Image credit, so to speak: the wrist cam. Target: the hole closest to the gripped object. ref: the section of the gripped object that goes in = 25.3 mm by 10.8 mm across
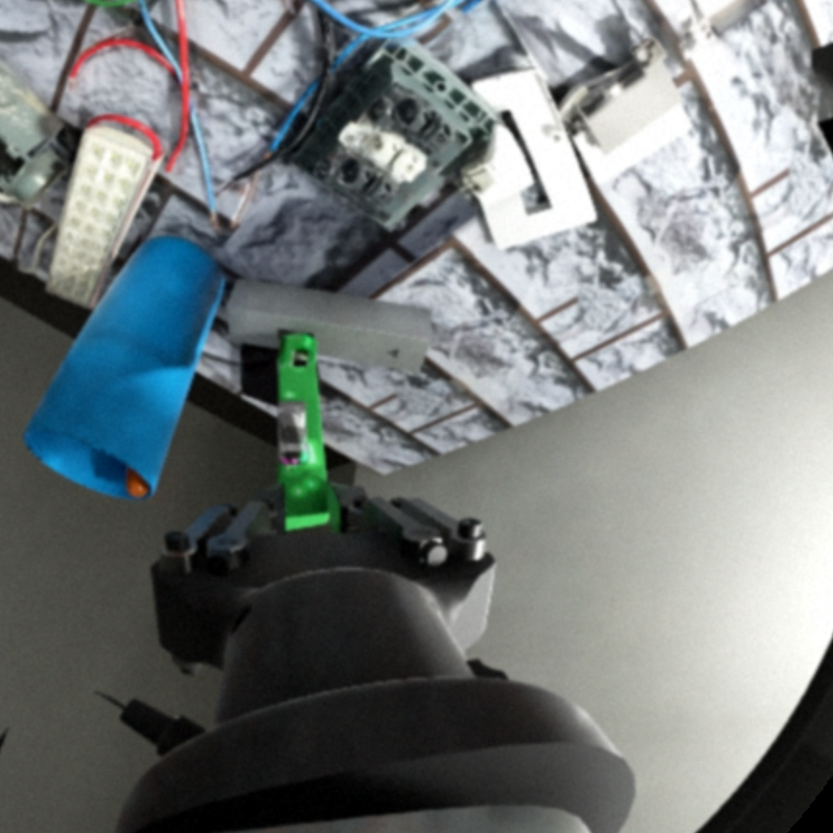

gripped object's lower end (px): (297, 339)
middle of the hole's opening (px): (295, 336)
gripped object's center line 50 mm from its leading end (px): (298, 385)
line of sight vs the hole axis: 50°
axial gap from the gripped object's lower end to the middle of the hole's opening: 4 mm
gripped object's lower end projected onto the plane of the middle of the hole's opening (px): (298, 334)
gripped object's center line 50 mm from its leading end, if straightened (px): (282, 398)
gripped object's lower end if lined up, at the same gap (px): (293, 341)
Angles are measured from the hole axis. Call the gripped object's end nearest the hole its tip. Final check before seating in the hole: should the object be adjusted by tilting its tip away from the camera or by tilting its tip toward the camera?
It should be adjusted by tilting its tip 16° toward the camera.
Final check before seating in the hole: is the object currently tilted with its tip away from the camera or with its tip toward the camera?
It is tilted with its tip 16° away from the camera.
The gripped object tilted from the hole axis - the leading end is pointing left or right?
left
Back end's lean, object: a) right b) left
a
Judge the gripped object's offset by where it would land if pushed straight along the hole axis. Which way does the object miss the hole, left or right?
right
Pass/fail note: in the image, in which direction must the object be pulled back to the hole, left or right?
Left
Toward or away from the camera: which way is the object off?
Toward the camera
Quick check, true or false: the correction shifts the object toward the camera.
False
